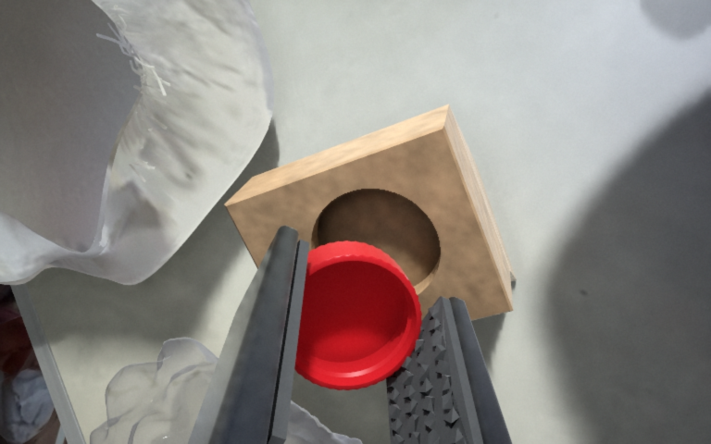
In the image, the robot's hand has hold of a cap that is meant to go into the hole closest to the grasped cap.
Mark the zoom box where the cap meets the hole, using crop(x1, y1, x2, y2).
crop(230, 94, 580, 444)
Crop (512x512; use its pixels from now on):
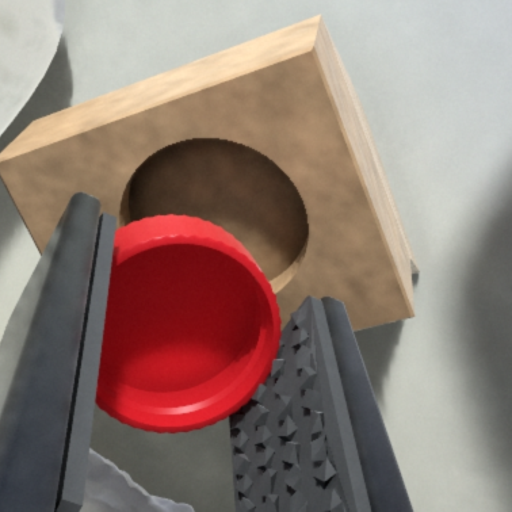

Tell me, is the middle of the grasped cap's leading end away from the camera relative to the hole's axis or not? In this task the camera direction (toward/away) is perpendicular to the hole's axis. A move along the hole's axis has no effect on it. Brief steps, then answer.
Leading end at [167, 307], hole at [212, 227]
Gap along the axis ≈ 31.7 mm
Pushed straight in, it lands at [202, 217]
Its miss has a component of 6.5 px toward the camera
Scale that way ≈ 4.72 px/mm
Offset = 6.5 / 4.72 = 1.4 mm
So: No

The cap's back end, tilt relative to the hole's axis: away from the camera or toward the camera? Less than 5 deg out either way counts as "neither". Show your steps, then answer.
Leading end at [167, 307]
10 mm back along its center line: [175, 333]
If it were straight, that would be at [152, 343]
The difference has a component of 15.3 px toward the camera
At about 5.71 px/mm, that's 15.3 / 5.71 = 2.7 mm
Its back end leans asin(2.7 / 10) = 16° that way, so its leading end points away from the camera
So: Toward

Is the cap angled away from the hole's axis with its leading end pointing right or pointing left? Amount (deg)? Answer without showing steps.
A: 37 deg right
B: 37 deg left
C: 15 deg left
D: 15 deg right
C

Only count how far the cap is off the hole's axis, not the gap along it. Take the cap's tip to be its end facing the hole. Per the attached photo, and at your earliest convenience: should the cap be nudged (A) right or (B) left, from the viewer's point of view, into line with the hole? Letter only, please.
A

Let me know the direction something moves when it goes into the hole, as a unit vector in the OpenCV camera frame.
[0.19, -0.41, 0.89]

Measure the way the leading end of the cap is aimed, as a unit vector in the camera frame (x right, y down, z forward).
[-0.14, -0.24, 0.96]

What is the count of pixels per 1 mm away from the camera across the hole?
4.7

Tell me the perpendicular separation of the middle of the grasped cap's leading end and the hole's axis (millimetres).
2.7
